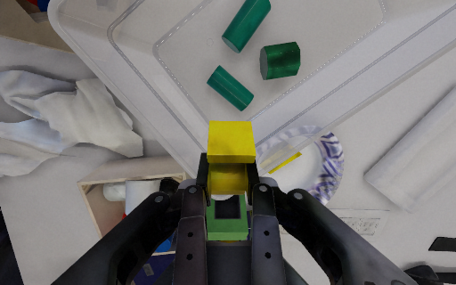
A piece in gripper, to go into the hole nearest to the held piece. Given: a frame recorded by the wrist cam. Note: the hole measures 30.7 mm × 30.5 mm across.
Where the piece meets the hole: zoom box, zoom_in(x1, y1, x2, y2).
zoom_in(140, 95, 330, 285)
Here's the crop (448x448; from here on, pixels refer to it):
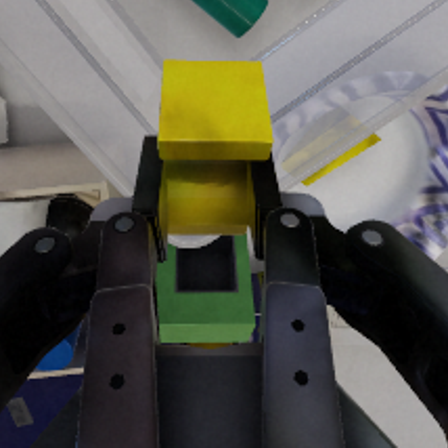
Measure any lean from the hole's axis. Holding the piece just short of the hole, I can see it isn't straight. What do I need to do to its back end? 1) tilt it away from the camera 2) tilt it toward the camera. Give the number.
1
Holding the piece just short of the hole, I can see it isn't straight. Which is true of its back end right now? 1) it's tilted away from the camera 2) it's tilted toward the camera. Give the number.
2
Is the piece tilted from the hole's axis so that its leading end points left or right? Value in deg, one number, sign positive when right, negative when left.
0.2
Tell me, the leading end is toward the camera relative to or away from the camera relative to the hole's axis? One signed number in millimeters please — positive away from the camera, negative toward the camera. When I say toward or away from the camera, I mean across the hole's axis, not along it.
-9.5
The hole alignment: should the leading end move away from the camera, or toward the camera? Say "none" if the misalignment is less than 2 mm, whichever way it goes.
Away
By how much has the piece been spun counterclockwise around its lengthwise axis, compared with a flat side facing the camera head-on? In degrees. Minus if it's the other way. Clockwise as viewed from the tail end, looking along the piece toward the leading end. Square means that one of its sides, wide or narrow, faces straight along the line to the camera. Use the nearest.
5.8
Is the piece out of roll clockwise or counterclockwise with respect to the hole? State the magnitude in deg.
Clockwise, 0.2°
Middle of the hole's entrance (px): (206, 261)
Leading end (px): (205, 198)
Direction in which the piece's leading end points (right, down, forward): [-0.05, 0.63, 0.77]
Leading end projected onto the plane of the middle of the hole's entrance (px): (196, 277)
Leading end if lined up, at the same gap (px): (217, 178)
